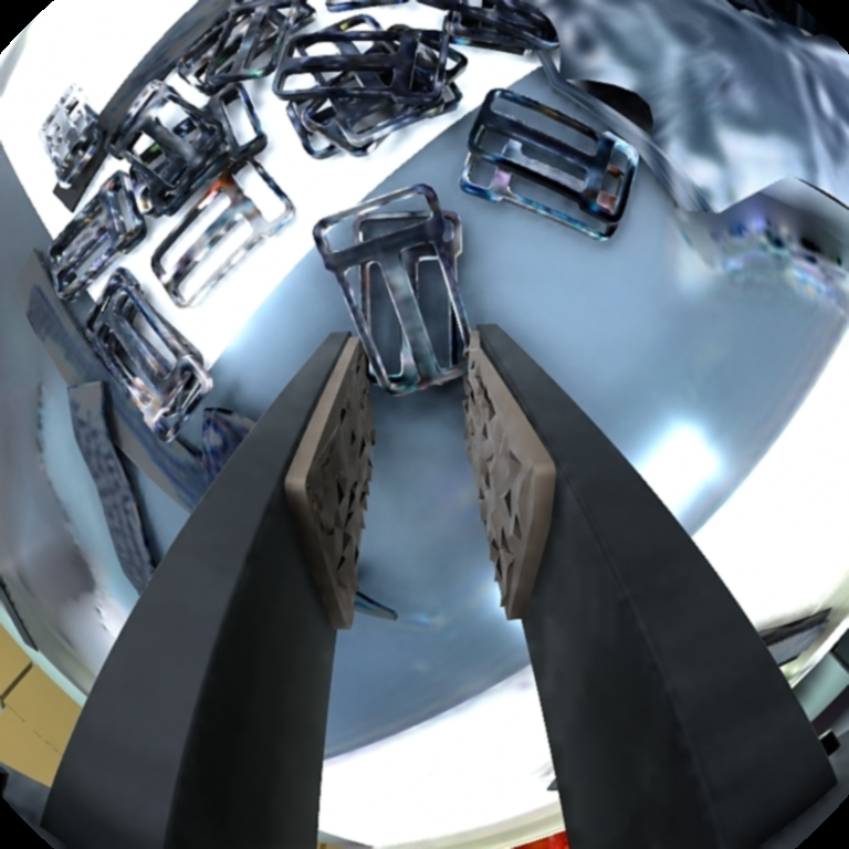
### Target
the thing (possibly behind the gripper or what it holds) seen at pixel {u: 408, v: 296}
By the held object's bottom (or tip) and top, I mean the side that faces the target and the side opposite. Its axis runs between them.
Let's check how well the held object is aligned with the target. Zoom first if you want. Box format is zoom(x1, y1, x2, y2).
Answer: zoom(210, 120, 550, 460)
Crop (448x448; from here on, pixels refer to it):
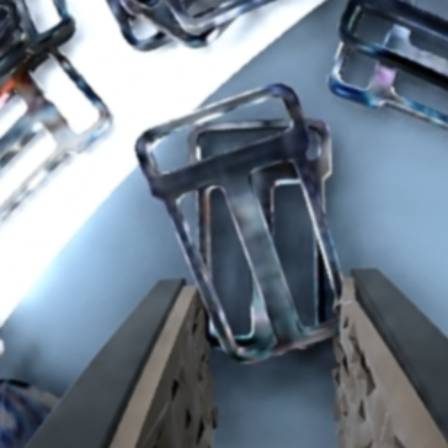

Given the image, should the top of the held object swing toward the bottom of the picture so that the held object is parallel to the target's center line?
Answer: no
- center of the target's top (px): [261, 232]
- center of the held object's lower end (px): [254, 229]
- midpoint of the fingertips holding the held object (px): [272, 357]
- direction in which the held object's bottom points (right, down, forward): [-0.04, -0.49, 0.87]

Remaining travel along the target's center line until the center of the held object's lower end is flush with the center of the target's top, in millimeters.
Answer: Unclear from nearly end-on: roughly 0 to 11 mm. A side view would help.
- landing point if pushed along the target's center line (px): [256, 233]
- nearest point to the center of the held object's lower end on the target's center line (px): [259, 228]
